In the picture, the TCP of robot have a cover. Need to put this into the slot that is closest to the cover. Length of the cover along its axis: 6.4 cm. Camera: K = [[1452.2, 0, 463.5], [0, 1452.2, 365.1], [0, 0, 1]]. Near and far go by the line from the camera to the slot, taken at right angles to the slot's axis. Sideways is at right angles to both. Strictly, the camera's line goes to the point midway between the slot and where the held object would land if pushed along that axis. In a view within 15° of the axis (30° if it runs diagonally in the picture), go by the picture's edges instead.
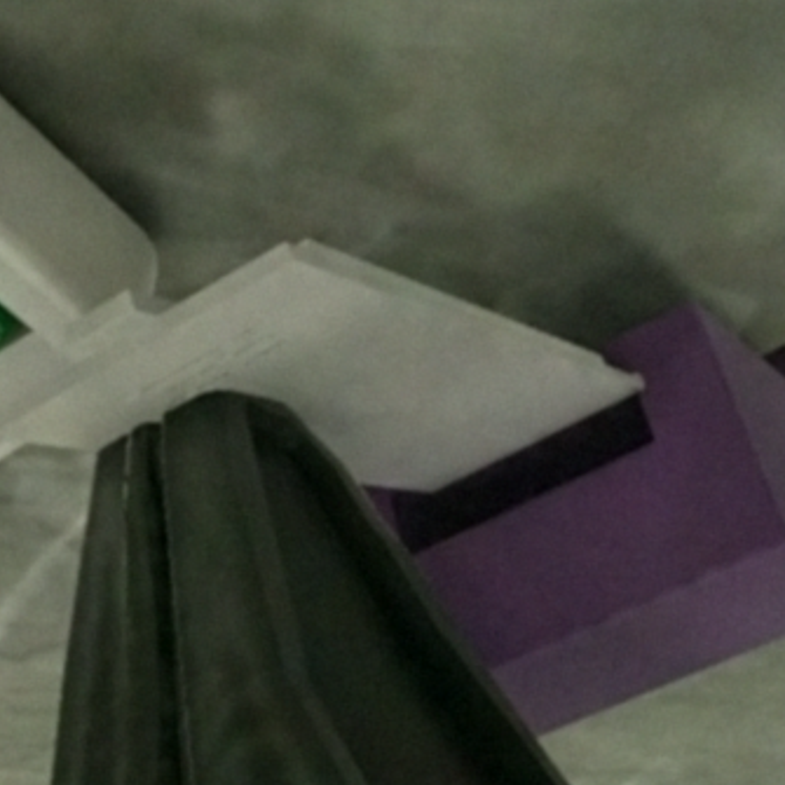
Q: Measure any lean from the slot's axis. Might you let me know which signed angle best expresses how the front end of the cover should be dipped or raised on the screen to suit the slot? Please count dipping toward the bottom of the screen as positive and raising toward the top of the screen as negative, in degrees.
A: +5°
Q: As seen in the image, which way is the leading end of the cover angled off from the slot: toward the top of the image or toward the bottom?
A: top
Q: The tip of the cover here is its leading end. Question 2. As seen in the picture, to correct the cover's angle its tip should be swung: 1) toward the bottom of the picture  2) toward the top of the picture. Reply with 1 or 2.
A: 1
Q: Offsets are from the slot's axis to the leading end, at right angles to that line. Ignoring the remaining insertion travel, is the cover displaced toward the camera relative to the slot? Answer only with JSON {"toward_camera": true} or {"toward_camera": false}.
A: {"toward_camera": true}
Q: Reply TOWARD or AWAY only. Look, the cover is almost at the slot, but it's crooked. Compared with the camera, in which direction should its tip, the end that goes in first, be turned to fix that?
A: TOWARD
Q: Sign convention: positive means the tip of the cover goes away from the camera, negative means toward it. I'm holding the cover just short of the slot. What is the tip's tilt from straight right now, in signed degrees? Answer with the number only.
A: 6
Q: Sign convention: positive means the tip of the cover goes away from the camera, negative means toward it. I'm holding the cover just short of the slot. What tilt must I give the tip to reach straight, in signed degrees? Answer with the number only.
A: -6
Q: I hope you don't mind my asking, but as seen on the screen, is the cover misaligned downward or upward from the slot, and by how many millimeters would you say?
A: Upward, 3.9 mm
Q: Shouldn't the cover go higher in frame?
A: No
